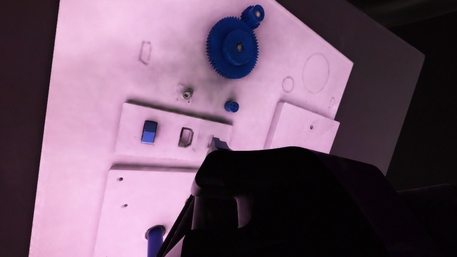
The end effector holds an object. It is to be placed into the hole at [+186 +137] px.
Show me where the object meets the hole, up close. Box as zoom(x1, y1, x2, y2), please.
zoom(170, 100, 270, 200)
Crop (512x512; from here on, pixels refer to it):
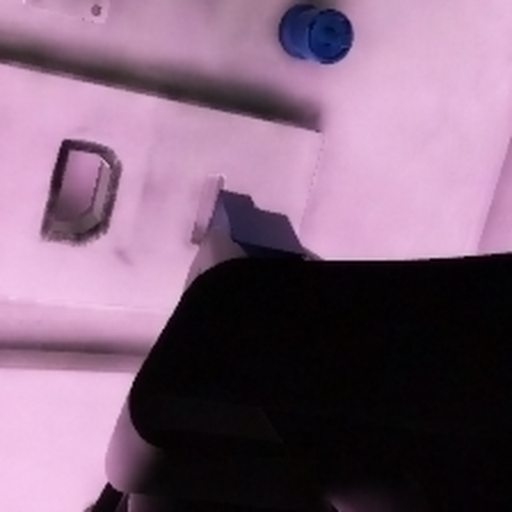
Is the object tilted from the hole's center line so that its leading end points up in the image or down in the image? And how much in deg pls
4° up
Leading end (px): (230,236)
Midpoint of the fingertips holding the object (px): (244,253)
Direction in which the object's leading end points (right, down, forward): [-0.21, -0.31, 0.93]
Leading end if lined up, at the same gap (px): (122,250)
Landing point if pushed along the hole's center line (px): (174,185)
